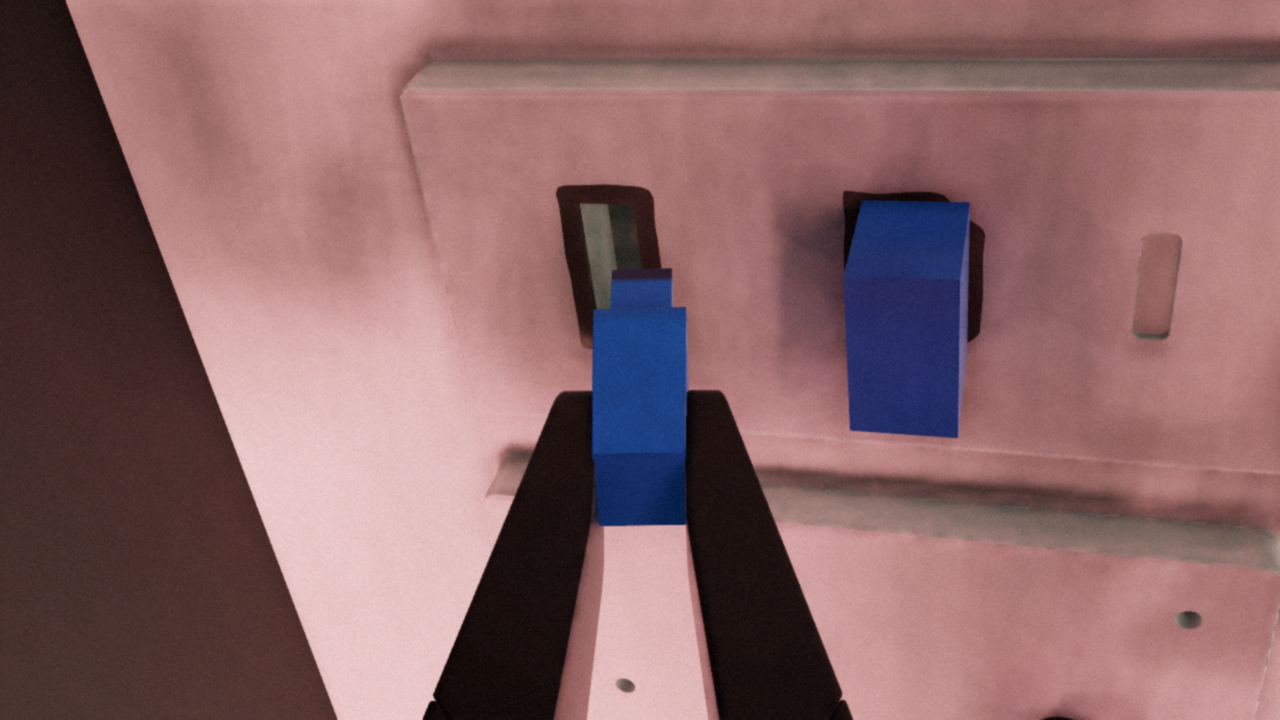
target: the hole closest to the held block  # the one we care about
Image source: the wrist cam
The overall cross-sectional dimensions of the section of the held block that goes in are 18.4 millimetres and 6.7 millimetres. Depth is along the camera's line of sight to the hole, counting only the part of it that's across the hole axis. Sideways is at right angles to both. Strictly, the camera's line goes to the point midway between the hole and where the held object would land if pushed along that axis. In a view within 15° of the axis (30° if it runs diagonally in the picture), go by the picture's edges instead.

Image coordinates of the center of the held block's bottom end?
x=645, y=336
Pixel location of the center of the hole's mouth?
x=615, y=271
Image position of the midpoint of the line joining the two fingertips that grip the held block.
x=633, y=408
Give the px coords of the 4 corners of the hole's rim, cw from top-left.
x=576, y=202, x=634, y=204, x=652, y=335, x=597, y=332
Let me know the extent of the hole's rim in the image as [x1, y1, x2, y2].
[576, 202, 652, 335]
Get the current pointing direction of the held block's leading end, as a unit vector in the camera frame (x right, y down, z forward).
[0.02, -0.60, 0.80]
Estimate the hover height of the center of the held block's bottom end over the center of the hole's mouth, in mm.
16.6 mm
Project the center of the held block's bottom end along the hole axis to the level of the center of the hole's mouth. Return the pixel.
x=681, y=261
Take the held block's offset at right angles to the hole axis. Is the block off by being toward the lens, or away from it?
Toward the lens, 5.9 mm.
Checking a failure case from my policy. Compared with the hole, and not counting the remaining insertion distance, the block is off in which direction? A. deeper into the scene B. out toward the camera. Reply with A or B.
B
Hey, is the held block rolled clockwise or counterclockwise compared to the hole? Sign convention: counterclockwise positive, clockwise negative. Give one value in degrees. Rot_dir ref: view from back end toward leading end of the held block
-4
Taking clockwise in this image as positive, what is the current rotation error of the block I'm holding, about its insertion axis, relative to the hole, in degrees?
+4°
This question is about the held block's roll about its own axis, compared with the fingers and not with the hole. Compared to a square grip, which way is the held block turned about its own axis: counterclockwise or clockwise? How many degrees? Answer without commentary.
Counterclockwise, 1 degree
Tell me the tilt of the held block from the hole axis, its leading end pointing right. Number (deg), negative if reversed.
-13
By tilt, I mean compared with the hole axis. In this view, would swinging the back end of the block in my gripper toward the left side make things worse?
No
